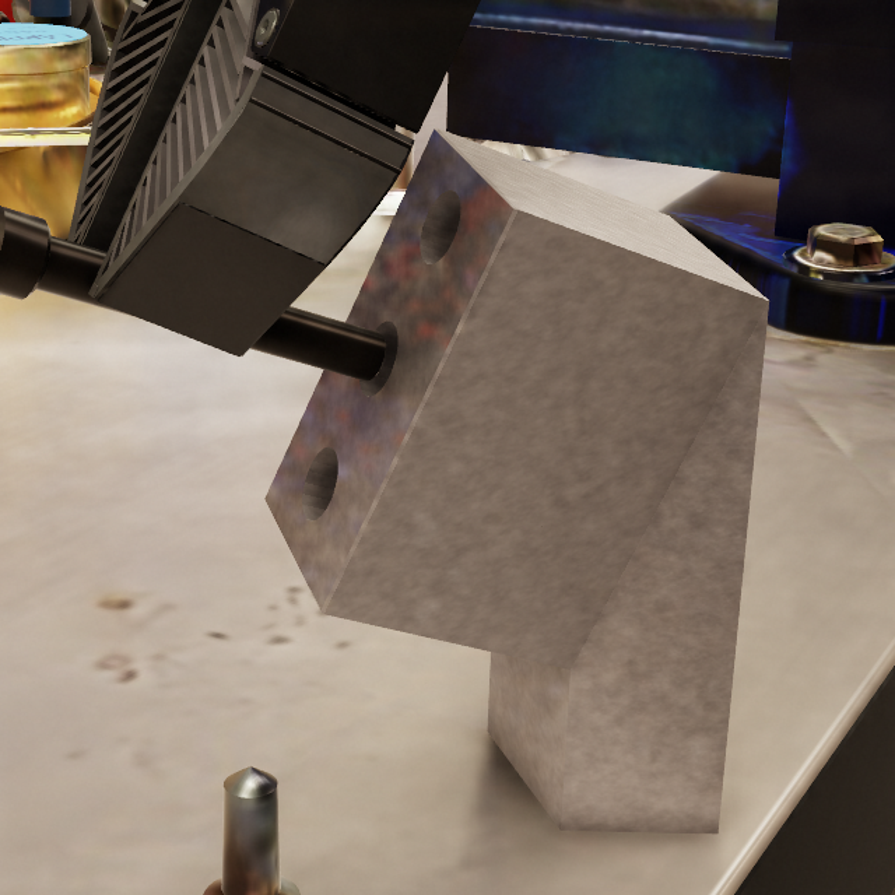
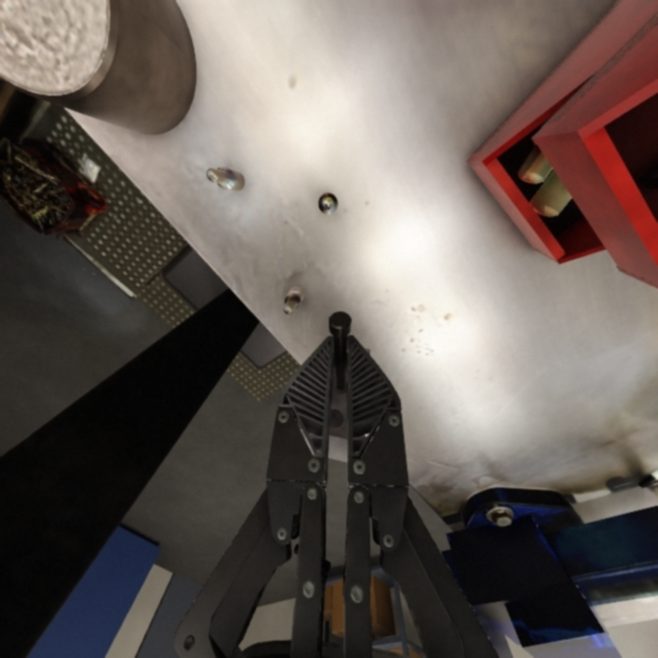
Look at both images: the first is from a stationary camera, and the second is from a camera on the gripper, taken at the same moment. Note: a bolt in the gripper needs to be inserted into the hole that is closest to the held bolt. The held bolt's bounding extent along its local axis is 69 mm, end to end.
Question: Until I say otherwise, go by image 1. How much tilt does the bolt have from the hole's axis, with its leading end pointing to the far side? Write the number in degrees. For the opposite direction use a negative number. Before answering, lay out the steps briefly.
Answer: If it were straight, the bolt would be seen about 65° from end-on
It's seen about 61° from end-on
Its back end leans 65 - 61 = 4° to the near side, so its leading end points to the far side
=> 4

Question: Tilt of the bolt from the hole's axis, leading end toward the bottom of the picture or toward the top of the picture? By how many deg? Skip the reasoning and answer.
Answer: 1 degree up

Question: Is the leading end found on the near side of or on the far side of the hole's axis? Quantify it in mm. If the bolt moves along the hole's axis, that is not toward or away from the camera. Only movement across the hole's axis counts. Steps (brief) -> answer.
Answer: Image 1: leading end at (374, 357), hole at (378, 358)
Image 2: leading end at (340, 385), hole at (340, 385)
Let g be the gap along the axis, d the offset away from image 1's camera, and s the offset downward in image 1
s ≈ -0.1 mm
In image 1 it looks 0.7 mm out along the axis: 0.9 g + 0.43 d = 0.7
In image 2 it looks 0.1 mm across the axis (right is positive): 0.96 d - 0.27 s = 0.1
Solving: g = 0.7 mm, d = 0.1 mm
=> 0.1 mm to the far side

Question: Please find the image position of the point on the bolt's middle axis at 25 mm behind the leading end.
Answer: (244, 319)

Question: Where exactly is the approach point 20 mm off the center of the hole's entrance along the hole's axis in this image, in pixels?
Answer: (272, 326)

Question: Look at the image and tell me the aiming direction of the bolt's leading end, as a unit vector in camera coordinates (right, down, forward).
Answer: [0.82, 0.21, 0.53]

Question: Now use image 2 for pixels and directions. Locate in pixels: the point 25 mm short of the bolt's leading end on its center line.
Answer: (340, 365)

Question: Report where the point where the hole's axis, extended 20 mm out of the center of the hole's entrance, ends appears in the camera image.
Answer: (342, 370)

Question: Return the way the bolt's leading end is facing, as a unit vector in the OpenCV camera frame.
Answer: [0.04, 0.67, 0.74]

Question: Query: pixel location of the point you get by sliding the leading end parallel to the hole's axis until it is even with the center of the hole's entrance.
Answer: (340, 385)

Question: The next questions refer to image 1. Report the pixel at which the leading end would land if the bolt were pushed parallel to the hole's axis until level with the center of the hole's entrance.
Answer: (378, 358)
